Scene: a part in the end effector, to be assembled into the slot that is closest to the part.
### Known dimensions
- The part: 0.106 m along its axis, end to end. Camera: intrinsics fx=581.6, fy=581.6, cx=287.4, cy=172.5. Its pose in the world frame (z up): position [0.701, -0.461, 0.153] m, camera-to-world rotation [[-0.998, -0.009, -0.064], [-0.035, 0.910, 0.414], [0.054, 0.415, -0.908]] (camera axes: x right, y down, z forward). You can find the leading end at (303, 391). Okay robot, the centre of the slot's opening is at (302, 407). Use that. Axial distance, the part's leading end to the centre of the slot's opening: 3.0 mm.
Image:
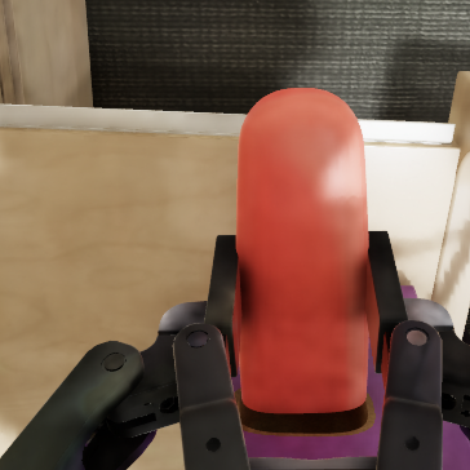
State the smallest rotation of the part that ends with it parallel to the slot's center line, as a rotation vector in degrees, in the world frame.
[1, 0, -3]
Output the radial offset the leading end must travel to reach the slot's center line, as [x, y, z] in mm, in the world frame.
[0.6, 0.0, 4.2]
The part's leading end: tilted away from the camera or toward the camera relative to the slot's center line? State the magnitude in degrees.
Away, 1.7°
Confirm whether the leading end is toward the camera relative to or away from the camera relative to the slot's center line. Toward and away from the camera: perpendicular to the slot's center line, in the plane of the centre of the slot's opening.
Away
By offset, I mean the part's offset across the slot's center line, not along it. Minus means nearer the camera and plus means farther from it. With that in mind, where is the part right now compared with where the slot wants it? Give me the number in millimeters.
+4.3 mm
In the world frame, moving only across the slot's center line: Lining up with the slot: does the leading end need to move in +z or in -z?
+z
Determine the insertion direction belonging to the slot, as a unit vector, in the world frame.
[0.00, 1.00, 0.00]
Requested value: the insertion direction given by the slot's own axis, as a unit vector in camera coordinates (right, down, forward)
[-0.04, 0.91, 0.41]
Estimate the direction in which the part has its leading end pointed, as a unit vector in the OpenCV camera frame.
[0.02, 0.90, 0.44]
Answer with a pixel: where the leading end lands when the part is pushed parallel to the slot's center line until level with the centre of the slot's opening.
(303, 397)
